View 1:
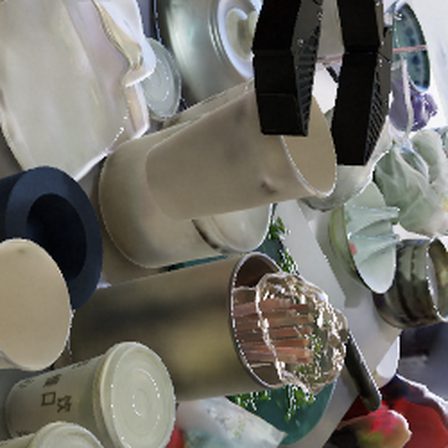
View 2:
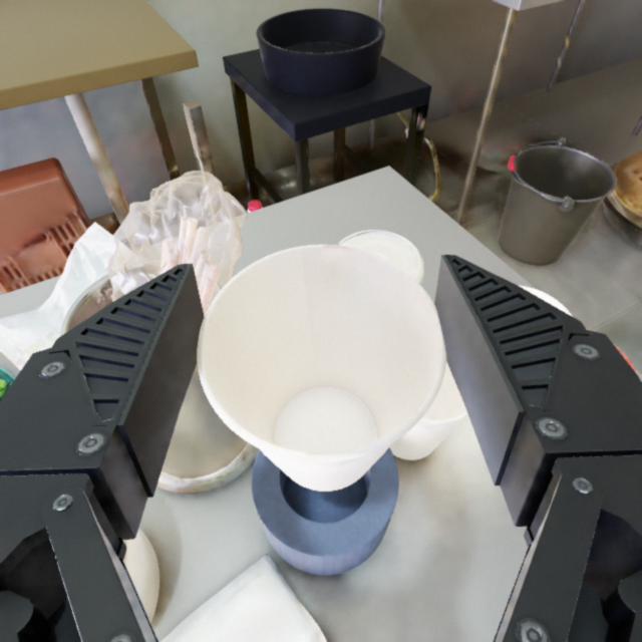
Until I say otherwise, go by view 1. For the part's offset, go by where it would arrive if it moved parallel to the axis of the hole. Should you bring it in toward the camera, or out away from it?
In toward the camera
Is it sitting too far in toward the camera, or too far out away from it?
Too far out away from it
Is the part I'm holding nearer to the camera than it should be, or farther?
It's farther than it should be.
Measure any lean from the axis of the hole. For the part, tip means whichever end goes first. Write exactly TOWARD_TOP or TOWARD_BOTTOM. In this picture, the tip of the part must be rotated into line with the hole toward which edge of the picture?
TOWARD_TOP
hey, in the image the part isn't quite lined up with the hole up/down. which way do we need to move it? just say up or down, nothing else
down
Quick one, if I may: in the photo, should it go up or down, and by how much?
Down, 16.5 mm
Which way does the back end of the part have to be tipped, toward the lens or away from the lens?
Toward the lens
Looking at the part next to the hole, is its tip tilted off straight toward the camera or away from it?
Its tip is tilted off toward the camera.
